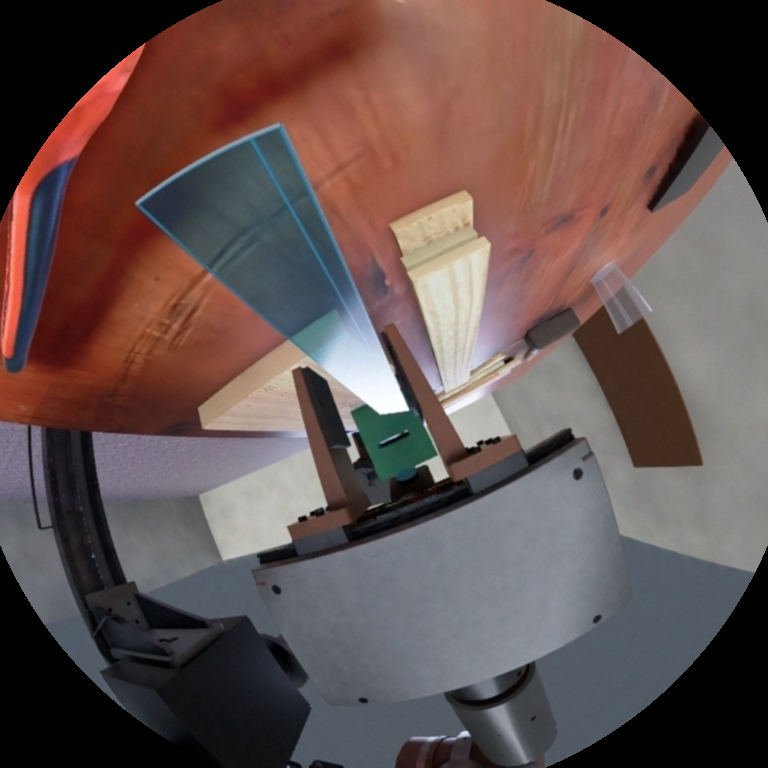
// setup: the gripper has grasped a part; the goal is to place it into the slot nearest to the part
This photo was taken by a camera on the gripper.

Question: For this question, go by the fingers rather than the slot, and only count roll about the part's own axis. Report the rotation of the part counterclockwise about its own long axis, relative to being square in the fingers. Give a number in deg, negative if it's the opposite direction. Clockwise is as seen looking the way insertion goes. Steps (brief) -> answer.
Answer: Across its leading end, its midline runs from (380, 413) to (408, 409)
Square in the fingers, that would run from (381, 417) to (407, 406)
So it's rolled about 16° clockwise
So: -16

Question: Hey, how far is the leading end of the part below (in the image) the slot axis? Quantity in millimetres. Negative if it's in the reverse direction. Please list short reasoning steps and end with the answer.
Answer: Leading end at (394, 411), slot at (393, 439)
Gap along the axis ≈ 2.5 mm
Pushed straight in, it lands at (394, 412)
Its miss has a component of 27.4 px up in the image
Scale that way ≈ 0.85 px/mm
Offset = 27.4 / 0.85 = 32.2 mm
So: -32.2

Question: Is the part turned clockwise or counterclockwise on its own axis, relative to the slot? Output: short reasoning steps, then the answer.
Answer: Across its leading end, its midline runs from (380, 413) to (408, 409)
Matched to the slot, that would run from (381, 417) to (407, 405)
So it's rolled about 18° clockwise
So: clockwise

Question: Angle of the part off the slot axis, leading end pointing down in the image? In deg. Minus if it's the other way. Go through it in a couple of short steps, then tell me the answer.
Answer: Leading end at (394, 411)
50 mm back along its center line: (389, 405)
If it were straight, that would be at (388, 405)
The difference has a component of 0.1 px up in the image
At about 1.0 px/mm, that's 0.1 / 1.0 = 0.1 mm
Its back end leans asin(0.1 / 50) = 0° that way
So: 0

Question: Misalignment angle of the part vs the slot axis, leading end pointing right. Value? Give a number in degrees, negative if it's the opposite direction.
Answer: -1

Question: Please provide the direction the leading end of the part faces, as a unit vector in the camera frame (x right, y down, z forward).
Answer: [0.14, 0.22, 0.96]

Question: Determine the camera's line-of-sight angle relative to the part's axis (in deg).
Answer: 10°

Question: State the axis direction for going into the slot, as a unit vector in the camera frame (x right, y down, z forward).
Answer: [0.15, 0.22, 0.96]

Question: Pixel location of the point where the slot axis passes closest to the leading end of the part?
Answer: (393, 439)
